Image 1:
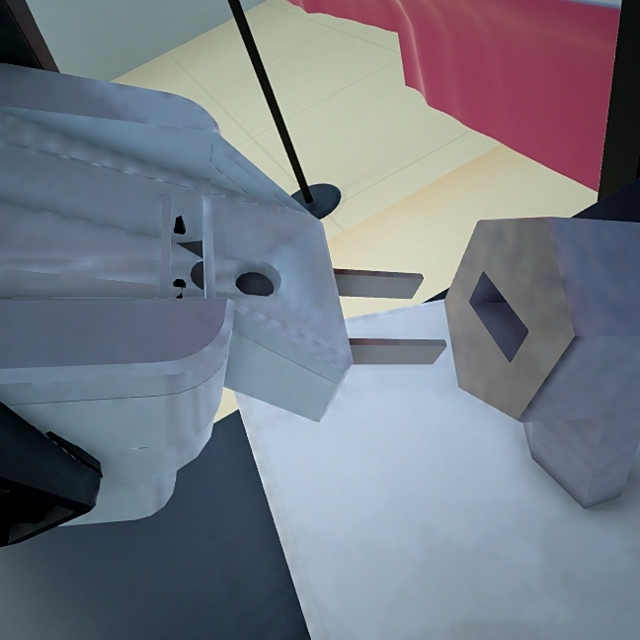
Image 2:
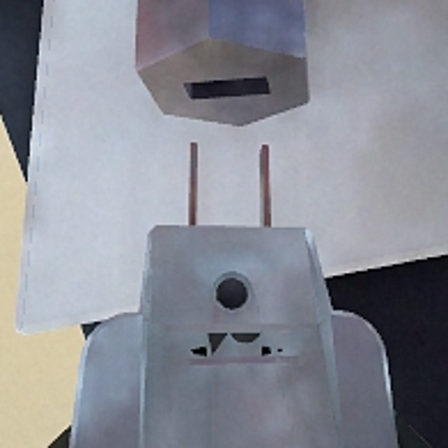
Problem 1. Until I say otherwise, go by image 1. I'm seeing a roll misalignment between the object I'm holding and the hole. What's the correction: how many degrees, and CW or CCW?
13.2° CCW
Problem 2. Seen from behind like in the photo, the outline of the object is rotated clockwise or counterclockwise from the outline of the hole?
clockwise
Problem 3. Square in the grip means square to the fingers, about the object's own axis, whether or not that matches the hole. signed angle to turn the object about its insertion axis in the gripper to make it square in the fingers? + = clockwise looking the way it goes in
-4.5°
